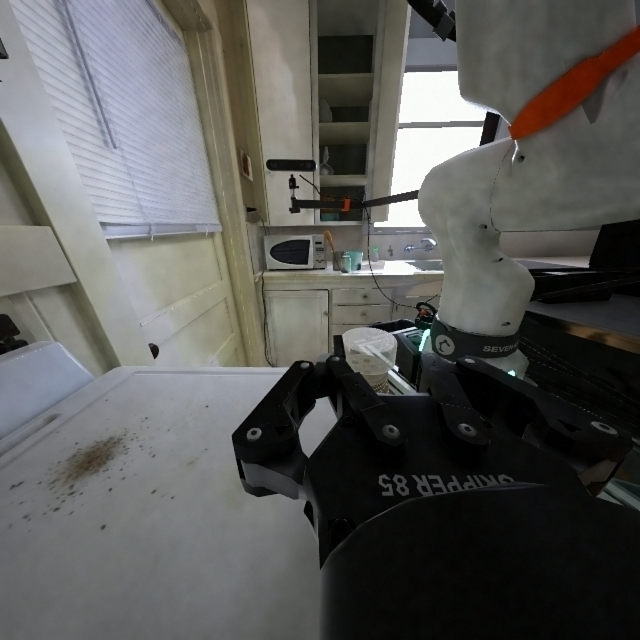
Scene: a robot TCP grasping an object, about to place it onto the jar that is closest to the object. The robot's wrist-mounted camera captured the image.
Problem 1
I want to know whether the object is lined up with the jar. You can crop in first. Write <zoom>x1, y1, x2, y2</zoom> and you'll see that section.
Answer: <zoom>320, 300, 420, 400</zoom>
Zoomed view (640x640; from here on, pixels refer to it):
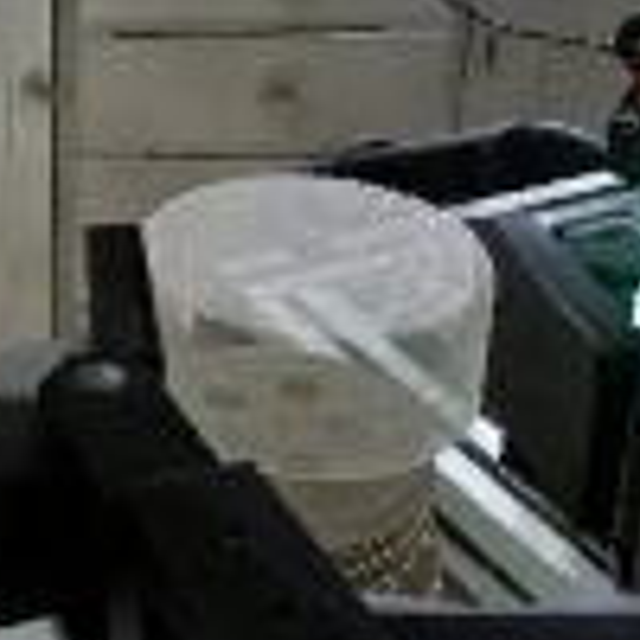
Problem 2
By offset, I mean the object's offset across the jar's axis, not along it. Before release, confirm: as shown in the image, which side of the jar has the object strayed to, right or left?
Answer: Right
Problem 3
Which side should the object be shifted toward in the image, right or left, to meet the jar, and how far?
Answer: Left, 2.3 mm
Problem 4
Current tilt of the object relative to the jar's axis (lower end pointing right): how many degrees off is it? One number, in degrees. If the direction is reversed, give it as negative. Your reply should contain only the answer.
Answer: 0
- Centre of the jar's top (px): (280, 423)
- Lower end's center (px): (301, 371)
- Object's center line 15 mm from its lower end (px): (307, 269)
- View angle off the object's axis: 56 degrees
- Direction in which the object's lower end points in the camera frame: [0.04, 0.92, 0.39]
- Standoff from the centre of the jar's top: 8.6 mm
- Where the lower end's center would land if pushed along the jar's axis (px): (297, 426)
